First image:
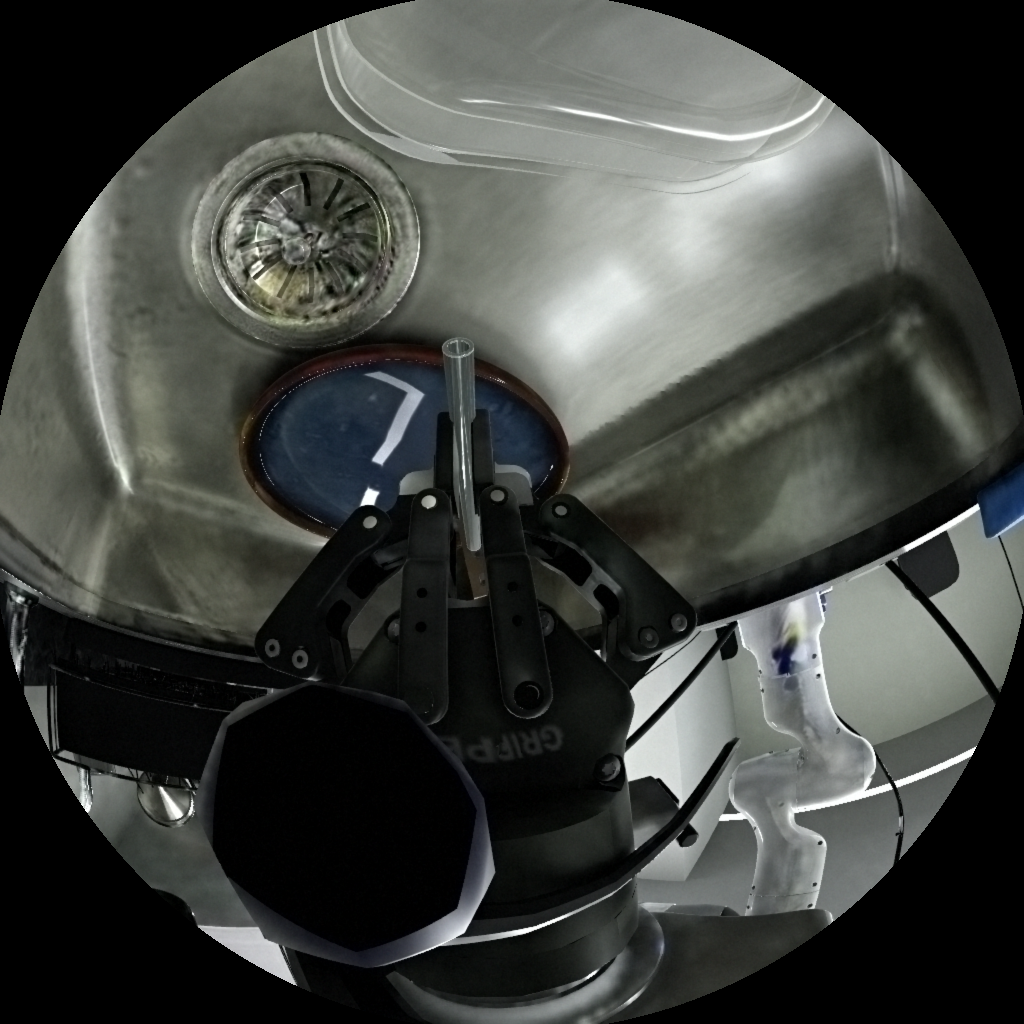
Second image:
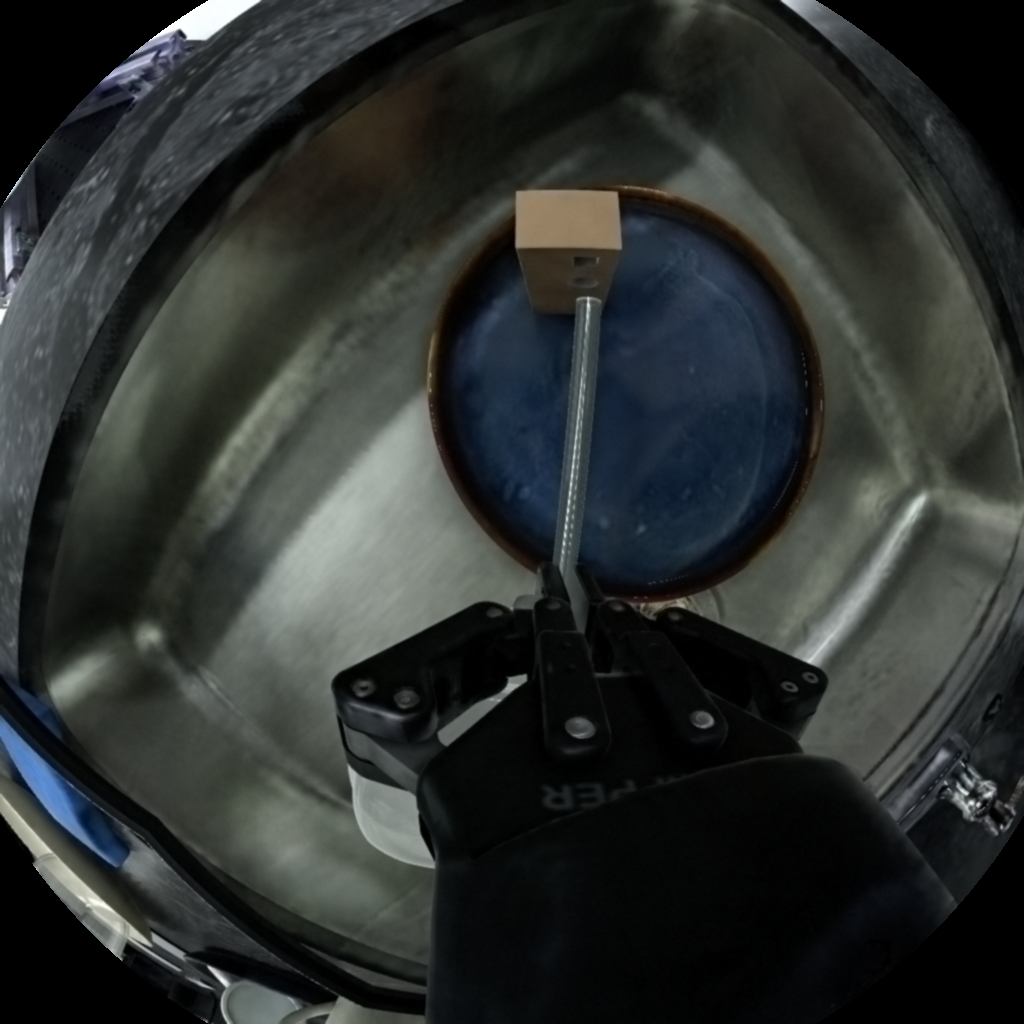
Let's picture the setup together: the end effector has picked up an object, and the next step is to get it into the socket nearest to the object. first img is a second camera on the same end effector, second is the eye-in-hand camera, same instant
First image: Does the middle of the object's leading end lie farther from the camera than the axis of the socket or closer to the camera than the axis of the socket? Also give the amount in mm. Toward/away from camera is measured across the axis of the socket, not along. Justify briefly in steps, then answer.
The first image: leading end at (474, 544), socket at (478, 549)
The second image: leading end at (588, 300), socket at (583, 283)
Let g be the gap along the axis, d the offset away from the first image's camera, and s the offset to the right in the first image
s ≈ -2.1 mm
In the first image it looks 4.6 mm out along the axis: 0.36 g + 0.93 d + 0.01 s = 4.6
In the second image it looks 7.2 mm out along the axis: 0.93 g + 0.36 d = 7.2
Solving: g = 6.8 mm, d = 2.3 mm
So: 2.3 mm farther
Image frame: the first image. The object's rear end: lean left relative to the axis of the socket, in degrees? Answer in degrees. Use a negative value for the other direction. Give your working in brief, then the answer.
Leading end at (474, 544)
50 mm back along its center line: (470, 510)
If it were straight, that would be at (464, 511)
The difference has a component of 6.5 px right
At about 1.79 px/mm, that's 6.5 / 1.79 = 3.6 mm
Its rear end leans asin(3.6 / 50) = 4° that way, so its leading end points left
So: -4
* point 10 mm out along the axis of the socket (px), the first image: (477, 544)
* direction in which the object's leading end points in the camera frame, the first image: [-0.06, 0.45, 0.89]
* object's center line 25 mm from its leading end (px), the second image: (584, 360)
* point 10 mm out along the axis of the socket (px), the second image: (583, 306)
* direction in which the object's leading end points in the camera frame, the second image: [0.08, -0.98, -0.18]
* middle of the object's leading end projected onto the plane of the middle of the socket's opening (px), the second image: (588, 285)
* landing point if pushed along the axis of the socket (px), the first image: (475, 547)
